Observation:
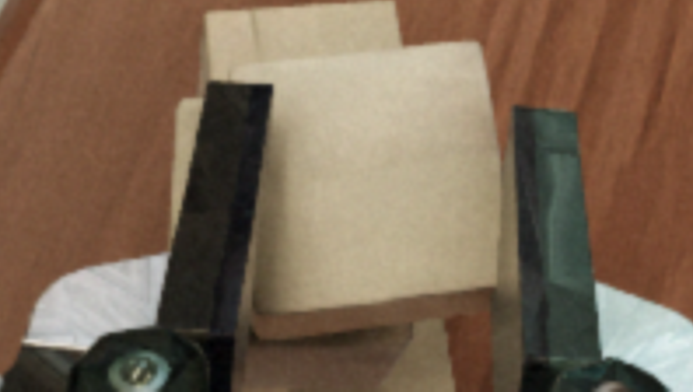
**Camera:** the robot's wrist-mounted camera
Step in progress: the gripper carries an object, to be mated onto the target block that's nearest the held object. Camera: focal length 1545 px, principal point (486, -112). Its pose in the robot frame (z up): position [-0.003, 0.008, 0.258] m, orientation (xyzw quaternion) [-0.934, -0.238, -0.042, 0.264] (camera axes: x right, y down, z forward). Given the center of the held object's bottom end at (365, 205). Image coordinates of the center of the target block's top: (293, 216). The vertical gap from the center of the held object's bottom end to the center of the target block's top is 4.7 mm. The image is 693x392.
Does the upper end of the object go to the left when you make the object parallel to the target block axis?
no

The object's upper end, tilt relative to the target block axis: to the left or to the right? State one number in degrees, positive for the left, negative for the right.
4

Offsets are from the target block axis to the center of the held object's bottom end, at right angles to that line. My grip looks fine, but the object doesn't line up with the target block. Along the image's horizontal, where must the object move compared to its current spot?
To the left of it.

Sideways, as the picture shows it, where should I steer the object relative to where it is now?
Further left

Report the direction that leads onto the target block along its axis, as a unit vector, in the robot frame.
[0.00, 0.00, -1.00]

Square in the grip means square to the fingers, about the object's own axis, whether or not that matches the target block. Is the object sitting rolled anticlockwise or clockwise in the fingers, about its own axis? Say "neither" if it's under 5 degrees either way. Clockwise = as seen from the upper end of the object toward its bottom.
anticlockwise

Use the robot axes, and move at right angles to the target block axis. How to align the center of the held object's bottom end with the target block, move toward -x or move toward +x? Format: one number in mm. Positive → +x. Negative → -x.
-7.1

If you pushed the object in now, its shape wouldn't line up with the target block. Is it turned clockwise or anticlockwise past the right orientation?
It's turned anticlockwise past it.

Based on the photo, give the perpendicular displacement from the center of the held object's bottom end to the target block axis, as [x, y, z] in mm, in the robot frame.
[-7.1, -3.9, 0.0]

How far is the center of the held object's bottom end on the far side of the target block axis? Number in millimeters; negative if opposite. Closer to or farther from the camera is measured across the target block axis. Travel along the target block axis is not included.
3.0

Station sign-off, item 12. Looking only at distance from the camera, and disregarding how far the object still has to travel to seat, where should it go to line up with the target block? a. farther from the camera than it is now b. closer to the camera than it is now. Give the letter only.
b
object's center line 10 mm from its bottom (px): (369, 181)
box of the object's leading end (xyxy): [230, 78, 506, 345]
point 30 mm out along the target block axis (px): (321, 133)
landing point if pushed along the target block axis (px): (360, 216)
